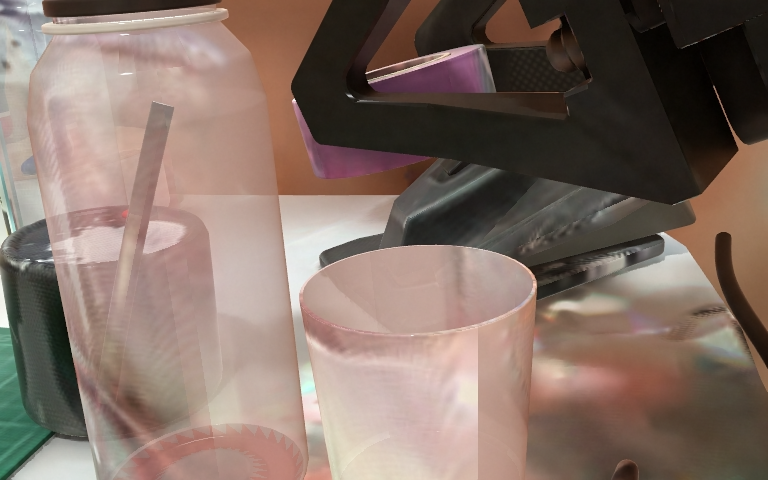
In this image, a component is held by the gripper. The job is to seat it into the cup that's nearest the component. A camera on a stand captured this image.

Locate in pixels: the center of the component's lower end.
(408, 147)
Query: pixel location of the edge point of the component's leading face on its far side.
(408, 134)
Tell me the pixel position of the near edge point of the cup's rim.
(420, 333)
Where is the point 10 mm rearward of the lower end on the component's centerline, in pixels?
(395, 103)
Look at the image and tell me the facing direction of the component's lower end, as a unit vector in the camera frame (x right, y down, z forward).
[0.28, 0.93, 0.25]
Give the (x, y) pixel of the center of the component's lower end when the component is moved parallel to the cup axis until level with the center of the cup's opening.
(416, 285)
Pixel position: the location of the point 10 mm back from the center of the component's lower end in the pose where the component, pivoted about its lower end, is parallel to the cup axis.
(405, 102)
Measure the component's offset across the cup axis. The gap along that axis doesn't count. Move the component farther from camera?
Yes
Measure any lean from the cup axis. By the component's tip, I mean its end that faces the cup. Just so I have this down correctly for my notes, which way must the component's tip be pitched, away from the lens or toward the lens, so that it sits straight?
Away
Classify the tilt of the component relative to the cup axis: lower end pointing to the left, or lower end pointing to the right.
right
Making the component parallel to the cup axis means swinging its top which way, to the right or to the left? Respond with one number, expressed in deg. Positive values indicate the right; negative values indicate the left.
12
